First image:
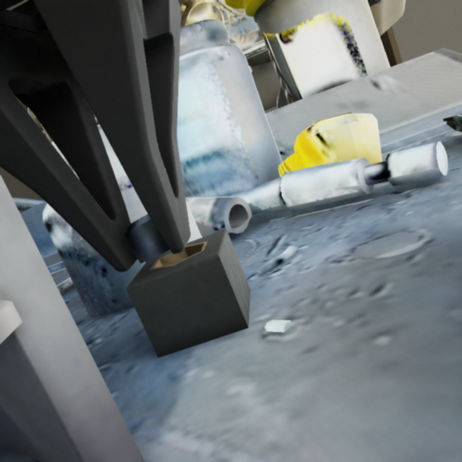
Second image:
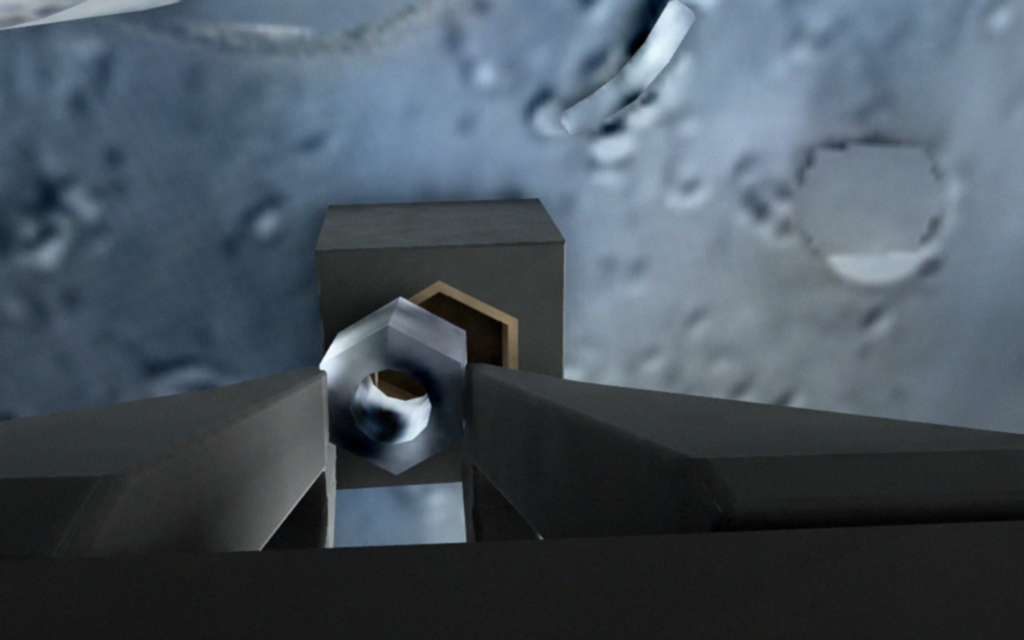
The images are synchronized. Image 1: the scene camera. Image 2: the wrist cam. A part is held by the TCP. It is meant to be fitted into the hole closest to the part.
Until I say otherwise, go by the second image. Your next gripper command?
Swing the part's rear end 6° right and 3° farther from the camera, pivoting on its leading end. Shift the part 4.5 mm right and 1.3 mm farther from the camera. Then guide it straight in.
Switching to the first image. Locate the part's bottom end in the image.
[163, 250]
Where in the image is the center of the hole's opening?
[179, 255]
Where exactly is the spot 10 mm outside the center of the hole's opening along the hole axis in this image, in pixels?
[167, 226]
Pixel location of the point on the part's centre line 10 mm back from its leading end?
[148, 223]
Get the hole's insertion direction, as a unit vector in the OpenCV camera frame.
[0.36, 0.91, 0.20]
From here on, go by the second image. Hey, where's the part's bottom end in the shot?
[403, 366]
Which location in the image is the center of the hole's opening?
[442, 364]
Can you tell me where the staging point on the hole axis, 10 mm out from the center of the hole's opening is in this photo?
[445, 398]
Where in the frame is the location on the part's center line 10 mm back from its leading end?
[393, 398]
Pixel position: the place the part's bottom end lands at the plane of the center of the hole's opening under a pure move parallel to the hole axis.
[403, 357]
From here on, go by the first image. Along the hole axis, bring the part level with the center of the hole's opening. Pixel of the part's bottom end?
[167, 258]
